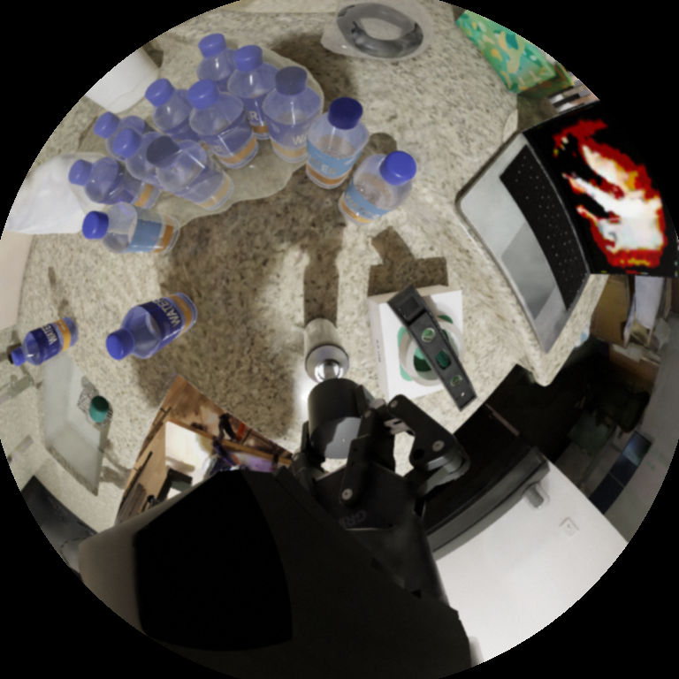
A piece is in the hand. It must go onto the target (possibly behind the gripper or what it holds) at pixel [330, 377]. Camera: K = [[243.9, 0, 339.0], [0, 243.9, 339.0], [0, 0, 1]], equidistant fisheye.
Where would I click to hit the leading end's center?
(335, 400)

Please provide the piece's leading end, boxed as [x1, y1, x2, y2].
[307, 377, 363, 420]

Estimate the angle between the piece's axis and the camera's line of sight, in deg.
41

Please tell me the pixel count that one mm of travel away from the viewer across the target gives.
0.9

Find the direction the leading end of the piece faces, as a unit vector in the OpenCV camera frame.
[-0.14, -0.44, 0.89]

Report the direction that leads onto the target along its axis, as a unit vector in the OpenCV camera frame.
[-0.14, -0.30, 0.94]

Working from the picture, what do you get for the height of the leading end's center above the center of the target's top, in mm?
33.6

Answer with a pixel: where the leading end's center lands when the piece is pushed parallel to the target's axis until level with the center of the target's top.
(331, 383)

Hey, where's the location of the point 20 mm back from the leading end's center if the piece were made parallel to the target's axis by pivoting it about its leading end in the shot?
(339, 413)

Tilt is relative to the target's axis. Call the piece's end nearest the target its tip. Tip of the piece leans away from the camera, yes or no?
No

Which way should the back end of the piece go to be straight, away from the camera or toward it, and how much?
Toward the camera, 8 degrees.

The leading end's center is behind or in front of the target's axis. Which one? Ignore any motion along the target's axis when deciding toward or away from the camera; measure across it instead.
Behind

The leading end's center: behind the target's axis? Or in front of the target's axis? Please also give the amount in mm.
6.8 mm behind
